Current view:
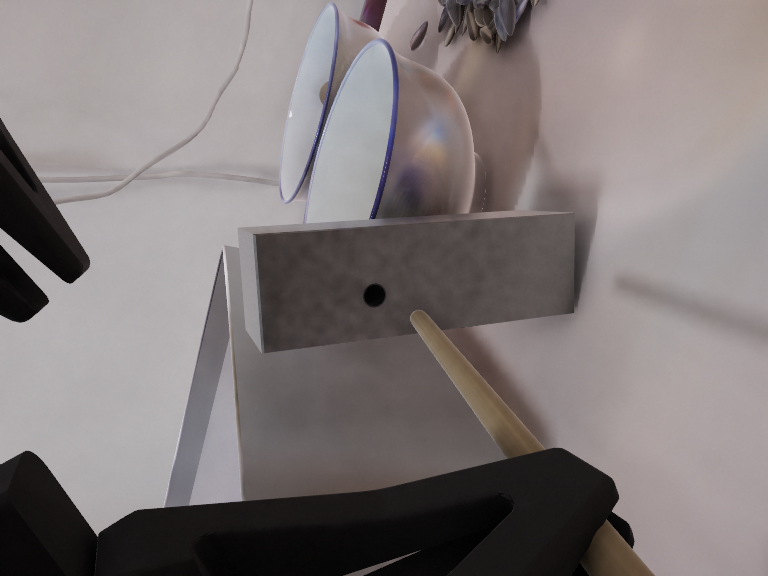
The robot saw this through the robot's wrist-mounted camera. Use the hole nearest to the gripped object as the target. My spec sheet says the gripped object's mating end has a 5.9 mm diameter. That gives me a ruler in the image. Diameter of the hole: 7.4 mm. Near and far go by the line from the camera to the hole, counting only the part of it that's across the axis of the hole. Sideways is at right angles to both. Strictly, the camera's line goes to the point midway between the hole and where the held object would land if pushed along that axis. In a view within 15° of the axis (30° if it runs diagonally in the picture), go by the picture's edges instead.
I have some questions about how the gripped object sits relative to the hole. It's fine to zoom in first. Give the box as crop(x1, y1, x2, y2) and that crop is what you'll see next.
crop(340, 230, 470, 360)
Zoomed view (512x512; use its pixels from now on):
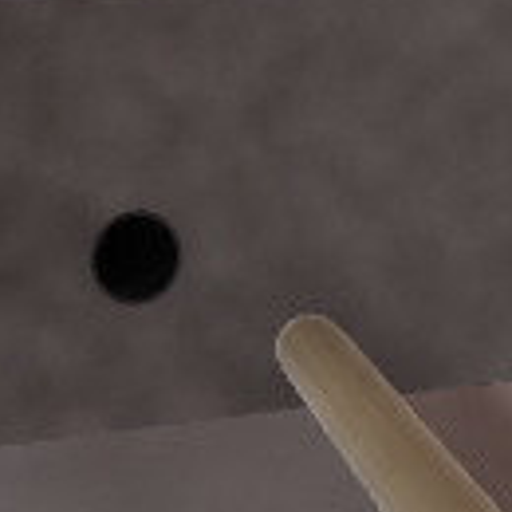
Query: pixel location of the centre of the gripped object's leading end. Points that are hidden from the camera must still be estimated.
[306, 342]
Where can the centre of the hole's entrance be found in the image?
[136, 257]
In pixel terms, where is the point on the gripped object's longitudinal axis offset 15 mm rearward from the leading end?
[353, 402]
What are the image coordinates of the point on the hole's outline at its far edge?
[173, 275]
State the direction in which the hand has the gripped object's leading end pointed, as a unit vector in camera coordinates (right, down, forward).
[-0.19, -0.26, 0.95]
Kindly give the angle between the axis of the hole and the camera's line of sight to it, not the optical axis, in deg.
21°
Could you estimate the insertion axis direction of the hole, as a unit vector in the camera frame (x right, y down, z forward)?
[-0.34, -0.14, 0.93]
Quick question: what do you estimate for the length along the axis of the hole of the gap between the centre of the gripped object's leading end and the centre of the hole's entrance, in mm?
16.8 mm
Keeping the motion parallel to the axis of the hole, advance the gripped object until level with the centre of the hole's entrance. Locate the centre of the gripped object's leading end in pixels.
[230, 306]
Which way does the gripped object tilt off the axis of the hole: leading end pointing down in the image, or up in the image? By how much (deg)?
up, 10°
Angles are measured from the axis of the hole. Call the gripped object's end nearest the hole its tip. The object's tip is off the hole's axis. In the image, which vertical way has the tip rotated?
Up
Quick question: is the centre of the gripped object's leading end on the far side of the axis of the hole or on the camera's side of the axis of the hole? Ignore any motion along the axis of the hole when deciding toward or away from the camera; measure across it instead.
far side
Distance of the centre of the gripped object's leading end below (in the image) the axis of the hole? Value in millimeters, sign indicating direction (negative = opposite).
0.4
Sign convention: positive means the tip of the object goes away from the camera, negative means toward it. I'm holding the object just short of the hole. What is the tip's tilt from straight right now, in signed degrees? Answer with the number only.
5
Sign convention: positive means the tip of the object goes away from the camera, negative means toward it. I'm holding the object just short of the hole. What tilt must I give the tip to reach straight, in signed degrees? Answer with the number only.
-5
